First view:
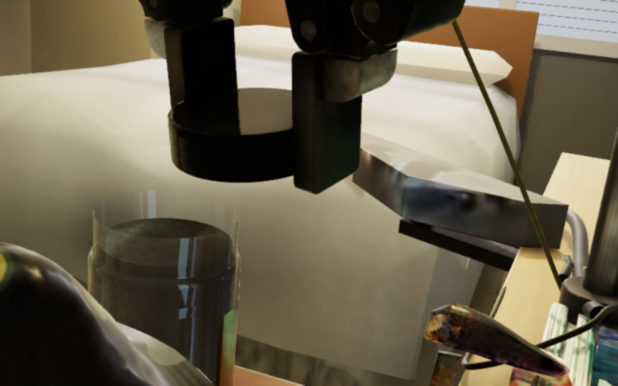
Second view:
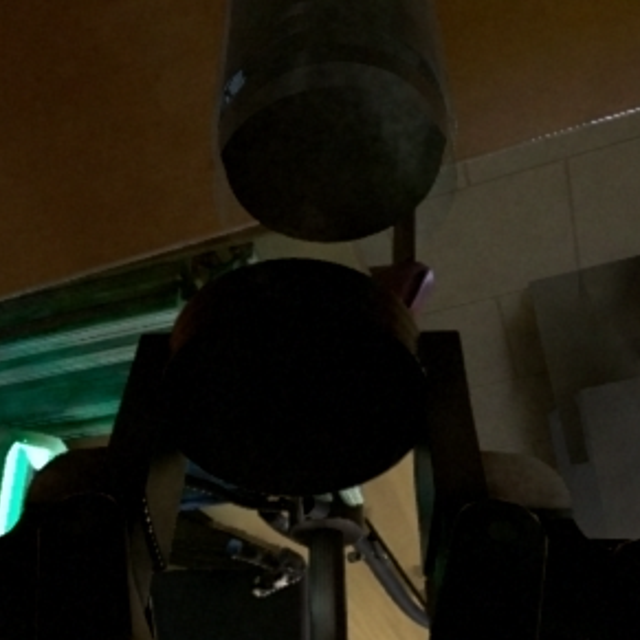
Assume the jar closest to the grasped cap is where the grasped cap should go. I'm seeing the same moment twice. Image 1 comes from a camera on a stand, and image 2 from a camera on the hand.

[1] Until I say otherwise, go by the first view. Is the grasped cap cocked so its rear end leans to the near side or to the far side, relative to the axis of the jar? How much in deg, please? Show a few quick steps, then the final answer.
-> If it were straight, the grasped cap would be seen about 76° from end-on
It's seen about 69° from end-on
Its rear end leans 76 - 69 = 7° to the near side, so its leading end points to the far side
Final answer: near side, 7°

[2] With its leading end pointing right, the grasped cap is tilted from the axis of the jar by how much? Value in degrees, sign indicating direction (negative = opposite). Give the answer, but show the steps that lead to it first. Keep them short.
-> Leading end at [249, 152]
10 mm back along its center line: [247, 119]
If it were straight, that would be at [252, 118]
The difference has a component of 4.5 px left
At about 3.54 px/mm, that's 4.5 / 3.54 = 1.3 mm
Its rear end leans asin(1.3 / 10) = 7° that way, so its leading end points right
Final answer: +7

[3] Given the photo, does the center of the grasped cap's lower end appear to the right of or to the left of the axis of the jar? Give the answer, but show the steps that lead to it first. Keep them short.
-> Leading end at [249, 152], jar at [166, 240]
Gap along the axis ≈ 23.9 mm
Pushed straight on, it lands at [244, 229]
Its miss has a component of 76.9 px right
Scale that way ≈ 3.5 px/mm
Offset = 76.9 / 3.5 = 22.0 mm
Final answer: right

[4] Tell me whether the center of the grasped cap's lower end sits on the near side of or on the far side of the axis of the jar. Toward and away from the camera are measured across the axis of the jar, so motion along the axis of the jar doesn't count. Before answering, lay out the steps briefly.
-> The first view: leading end at [249, 152], jar at [166, 240]
The second view: leading end at [294, 362], jar at [332, 162]
Let g be the gap along the axis, d the offset away from the first view's camera, and s the offset to the right in the first view
s ≈ 22.0 mm
In the first view it looks 25.9 mm out along the axis: 0.93 g + 0.37 d - 0.02 s = 25.9
In the second view it looks -7.7 mm across the axis (right is positive): 0.7 d - 0.72 s = -7.7
Solving: g = 23.7 mm, d = 11.6 mm
Final answer: far side
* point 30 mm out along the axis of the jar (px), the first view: [170, 135]
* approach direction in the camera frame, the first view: [-0.09, 0.95, 0.30]
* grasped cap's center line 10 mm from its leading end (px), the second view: [293, 402]
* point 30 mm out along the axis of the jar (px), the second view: [336, 293]
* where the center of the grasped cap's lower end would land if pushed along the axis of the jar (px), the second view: [295, 265]
